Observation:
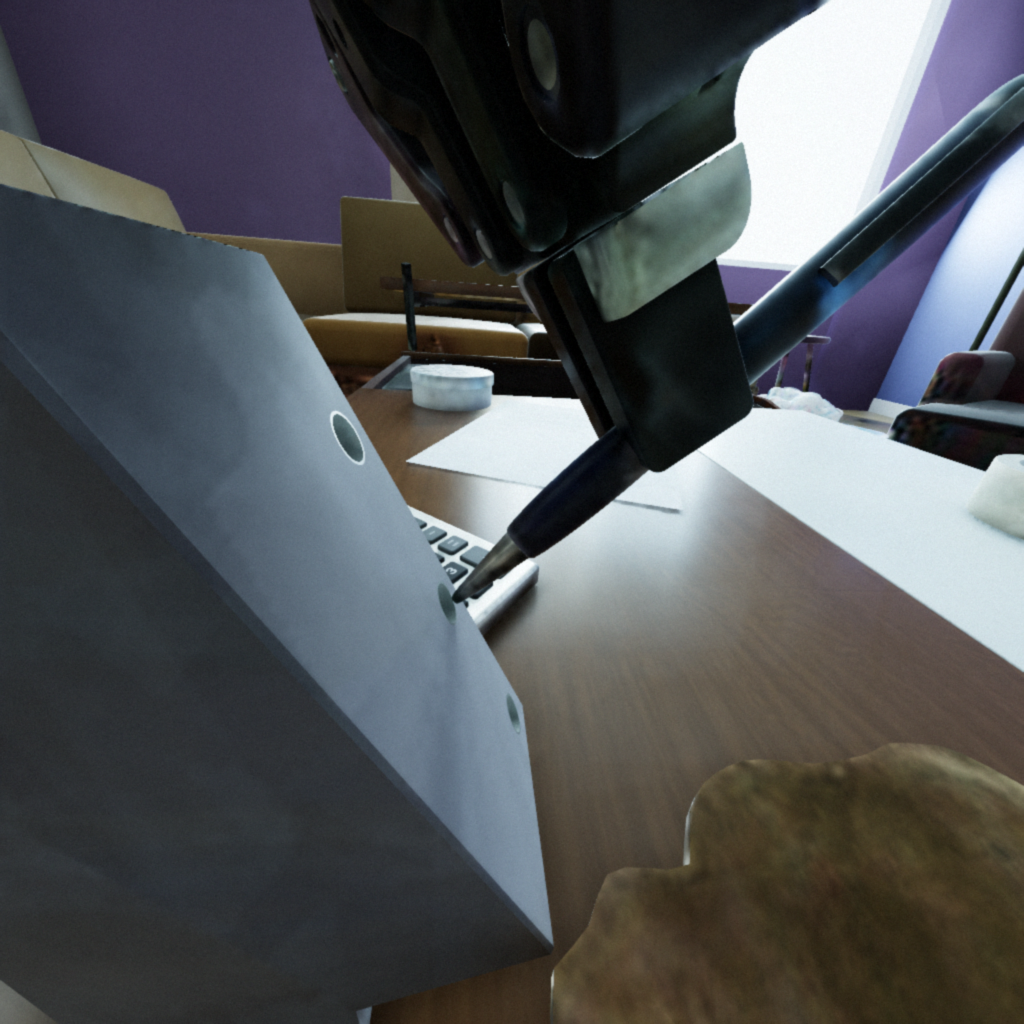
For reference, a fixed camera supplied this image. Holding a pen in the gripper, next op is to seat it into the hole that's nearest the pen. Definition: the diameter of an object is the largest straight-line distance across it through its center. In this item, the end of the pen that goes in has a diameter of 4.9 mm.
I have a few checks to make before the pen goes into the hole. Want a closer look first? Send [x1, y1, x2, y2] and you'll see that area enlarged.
[410, 480, 620, 690]
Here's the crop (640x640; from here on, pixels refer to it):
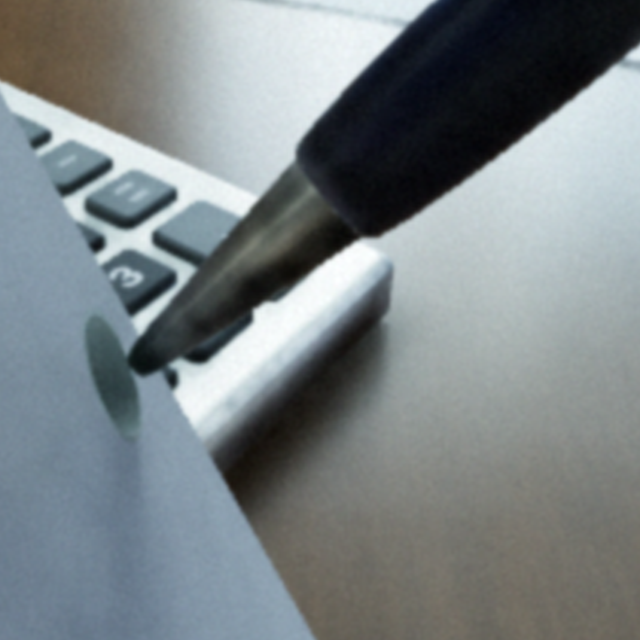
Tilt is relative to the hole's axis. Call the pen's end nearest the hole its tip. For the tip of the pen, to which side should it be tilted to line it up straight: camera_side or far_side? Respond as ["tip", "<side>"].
["tip", "camera_side"]
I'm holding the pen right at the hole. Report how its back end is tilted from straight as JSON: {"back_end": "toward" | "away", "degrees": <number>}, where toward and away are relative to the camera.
{"back_end": "toward", "degrees": 2}
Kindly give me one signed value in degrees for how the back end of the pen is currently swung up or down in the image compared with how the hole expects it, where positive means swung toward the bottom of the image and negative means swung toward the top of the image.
-20°
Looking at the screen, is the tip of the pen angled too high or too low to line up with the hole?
Too low
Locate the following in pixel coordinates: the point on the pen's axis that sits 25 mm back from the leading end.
(427, 112)
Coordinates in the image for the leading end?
(132, 369)
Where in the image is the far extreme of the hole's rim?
(130, 367)
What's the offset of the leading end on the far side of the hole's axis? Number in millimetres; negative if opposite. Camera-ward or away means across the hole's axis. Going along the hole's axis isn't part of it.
3
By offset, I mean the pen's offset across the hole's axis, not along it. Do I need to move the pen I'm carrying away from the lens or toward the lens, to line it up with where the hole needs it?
I need to move it toward the lens.
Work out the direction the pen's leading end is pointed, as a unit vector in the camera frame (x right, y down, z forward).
[-0.75, 0.66, 0.07]
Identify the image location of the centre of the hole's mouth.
(113, 374)
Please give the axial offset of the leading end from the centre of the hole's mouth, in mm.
0 mm
